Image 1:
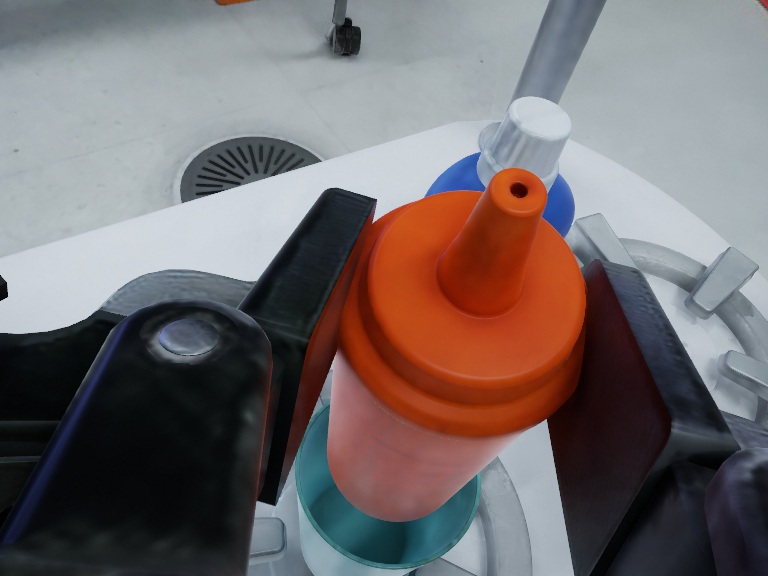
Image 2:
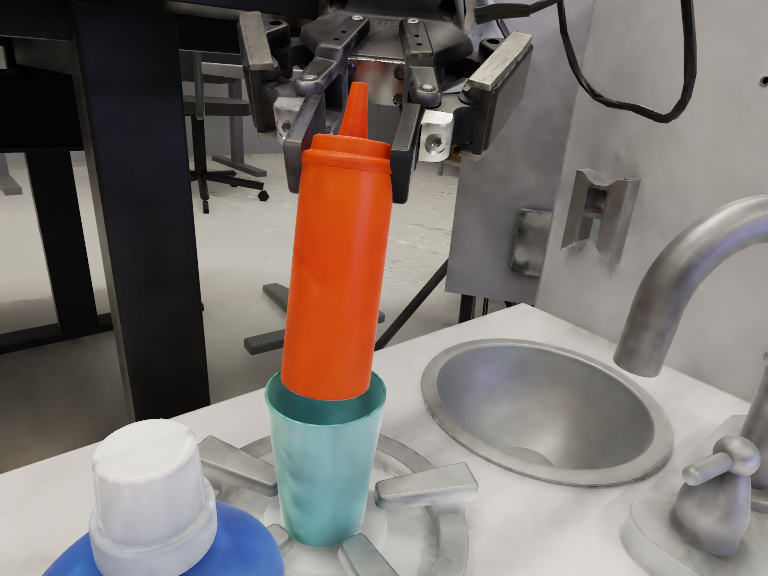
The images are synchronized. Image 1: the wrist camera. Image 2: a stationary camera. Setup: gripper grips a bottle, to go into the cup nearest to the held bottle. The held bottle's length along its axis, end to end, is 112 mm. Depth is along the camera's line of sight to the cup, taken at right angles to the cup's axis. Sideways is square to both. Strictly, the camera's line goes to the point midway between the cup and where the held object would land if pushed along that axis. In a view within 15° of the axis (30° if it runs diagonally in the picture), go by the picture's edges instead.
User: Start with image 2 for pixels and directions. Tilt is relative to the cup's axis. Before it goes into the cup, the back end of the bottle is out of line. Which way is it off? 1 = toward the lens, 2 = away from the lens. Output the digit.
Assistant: 2
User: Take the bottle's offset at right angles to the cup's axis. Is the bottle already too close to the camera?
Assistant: Yes
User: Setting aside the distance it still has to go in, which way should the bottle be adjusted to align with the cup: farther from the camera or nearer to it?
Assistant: Farther
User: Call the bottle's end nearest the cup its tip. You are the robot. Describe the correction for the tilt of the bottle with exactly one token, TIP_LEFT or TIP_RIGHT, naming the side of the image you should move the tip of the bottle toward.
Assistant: TIP_RIGHT
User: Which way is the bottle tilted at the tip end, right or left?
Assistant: Left
